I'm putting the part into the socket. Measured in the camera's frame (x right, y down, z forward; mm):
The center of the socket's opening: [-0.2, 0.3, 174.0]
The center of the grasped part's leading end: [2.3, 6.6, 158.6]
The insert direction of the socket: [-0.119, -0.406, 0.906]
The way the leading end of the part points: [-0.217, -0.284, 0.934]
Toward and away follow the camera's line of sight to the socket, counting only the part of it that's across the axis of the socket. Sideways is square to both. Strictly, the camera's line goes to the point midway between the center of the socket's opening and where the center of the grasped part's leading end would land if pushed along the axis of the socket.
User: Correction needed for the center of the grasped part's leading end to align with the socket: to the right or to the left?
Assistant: left
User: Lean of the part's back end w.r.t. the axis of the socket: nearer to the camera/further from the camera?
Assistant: nearer
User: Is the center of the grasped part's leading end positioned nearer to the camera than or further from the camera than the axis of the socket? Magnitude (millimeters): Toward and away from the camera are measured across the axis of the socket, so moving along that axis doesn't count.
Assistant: 0 mm
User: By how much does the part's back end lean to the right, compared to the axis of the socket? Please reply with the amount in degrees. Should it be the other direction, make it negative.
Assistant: 7
